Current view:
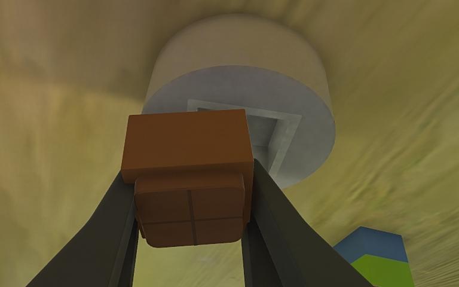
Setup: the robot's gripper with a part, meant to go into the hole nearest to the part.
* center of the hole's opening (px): (236, 143)
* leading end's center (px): (191, 151)
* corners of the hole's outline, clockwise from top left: (197, 107), (290, 120), (268, 173), (190, 163)
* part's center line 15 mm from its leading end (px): (192, 191)
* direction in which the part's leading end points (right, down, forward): [-0.08, -0.72, 0.69]
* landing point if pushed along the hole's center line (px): (198, 103)
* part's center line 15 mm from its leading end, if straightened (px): (185, 193)

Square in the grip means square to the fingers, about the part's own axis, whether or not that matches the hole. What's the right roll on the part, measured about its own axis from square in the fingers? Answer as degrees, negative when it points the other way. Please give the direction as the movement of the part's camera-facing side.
-9

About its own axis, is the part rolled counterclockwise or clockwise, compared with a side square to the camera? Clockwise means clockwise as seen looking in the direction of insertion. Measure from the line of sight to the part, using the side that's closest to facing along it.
counterclockwise

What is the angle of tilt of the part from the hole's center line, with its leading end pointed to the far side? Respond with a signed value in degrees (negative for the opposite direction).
5

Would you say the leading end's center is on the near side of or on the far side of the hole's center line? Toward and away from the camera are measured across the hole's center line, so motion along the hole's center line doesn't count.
near side

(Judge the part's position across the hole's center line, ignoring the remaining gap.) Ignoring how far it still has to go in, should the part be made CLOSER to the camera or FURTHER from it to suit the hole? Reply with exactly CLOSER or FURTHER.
FURTHER

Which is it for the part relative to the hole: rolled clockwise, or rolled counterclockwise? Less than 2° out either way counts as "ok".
counterclockwise

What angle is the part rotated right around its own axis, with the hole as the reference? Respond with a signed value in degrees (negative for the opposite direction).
-9
